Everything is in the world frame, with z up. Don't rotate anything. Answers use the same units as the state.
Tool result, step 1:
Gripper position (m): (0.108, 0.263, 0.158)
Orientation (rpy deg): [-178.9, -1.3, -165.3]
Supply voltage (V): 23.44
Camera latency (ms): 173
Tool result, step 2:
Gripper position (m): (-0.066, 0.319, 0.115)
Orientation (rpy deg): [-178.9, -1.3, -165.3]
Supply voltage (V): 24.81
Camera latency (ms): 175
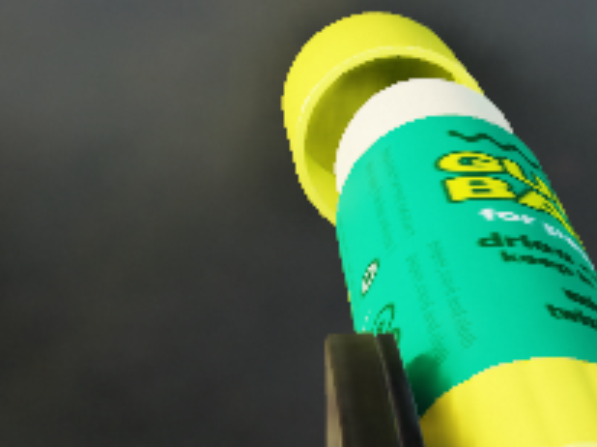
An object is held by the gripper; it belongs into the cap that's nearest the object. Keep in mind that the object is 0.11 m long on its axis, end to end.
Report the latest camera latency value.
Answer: 175 ms
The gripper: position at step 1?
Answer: (0.108, 0.263, 0.158)
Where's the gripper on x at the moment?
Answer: -0.066
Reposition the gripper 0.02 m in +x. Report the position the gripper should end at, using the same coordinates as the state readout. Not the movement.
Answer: (-0.046, 0.319, 0.115)
